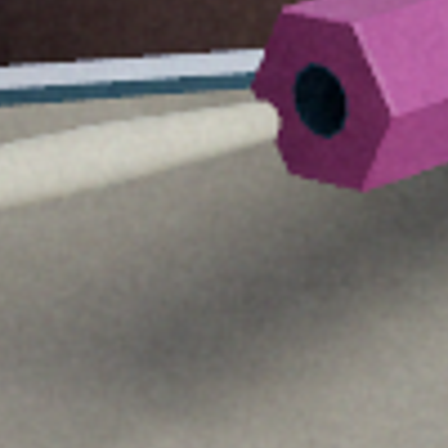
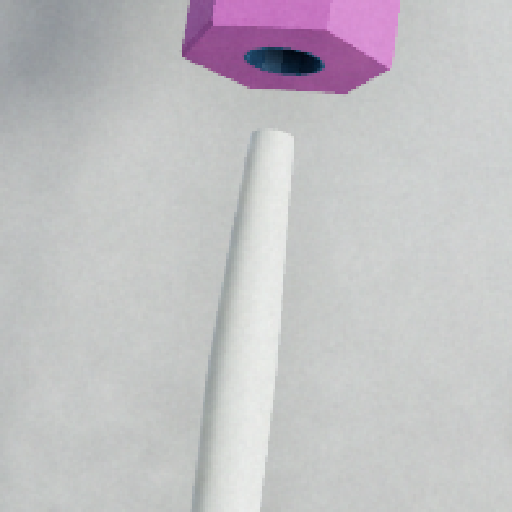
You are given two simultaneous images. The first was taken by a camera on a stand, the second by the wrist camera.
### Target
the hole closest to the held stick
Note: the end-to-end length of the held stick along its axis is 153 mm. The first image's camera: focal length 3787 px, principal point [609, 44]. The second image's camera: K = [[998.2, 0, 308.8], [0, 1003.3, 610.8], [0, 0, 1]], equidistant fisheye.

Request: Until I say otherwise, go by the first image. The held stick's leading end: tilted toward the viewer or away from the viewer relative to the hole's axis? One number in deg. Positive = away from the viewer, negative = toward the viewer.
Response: 2

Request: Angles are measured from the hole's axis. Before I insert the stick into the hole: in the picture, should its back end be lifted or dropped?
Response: Dropped

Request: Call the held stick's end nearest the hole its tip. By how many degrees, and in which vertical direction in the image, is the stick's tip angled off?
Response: 4° down

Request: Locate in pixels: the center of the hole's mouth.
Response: [320, 100]

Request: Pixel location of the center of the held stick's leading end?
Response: [268, 121]

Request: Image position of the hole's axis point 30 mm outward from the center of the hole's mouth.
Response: [34, 194]

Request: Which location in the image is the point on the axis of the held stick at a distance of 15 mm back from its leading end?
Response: [127, 151]

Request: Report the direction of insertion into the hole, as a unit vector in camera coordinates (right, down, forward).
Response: [0.64, -0.22, 0.73]

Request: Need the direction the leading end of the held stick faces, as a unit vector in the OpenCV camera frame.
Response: [0.63, -0.14, 0.76]

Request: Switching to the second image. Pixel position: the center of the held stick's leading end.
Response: [272, 132]

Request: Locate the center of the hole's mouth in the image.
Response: [284, 61]

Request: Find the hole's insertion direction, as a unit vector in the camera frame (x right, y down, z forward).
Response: [0.12, -0.98, -0.19]

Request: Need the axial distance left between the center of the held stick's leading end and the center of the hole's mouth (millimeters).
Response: 5.6

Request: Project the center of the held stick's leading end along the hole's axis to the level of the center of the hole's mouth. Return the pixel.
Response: [282, 62]

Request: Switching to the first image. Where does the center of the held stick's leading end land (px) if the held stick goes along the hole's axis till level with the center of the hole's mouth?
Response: [318, 104]

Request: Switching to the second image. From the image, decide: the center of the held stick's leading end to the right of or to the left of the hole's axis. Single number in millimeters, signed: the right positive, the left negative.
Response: -0.2

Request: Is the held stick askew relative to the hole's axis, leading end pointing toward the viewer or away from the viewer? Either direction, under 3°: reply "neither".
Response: away
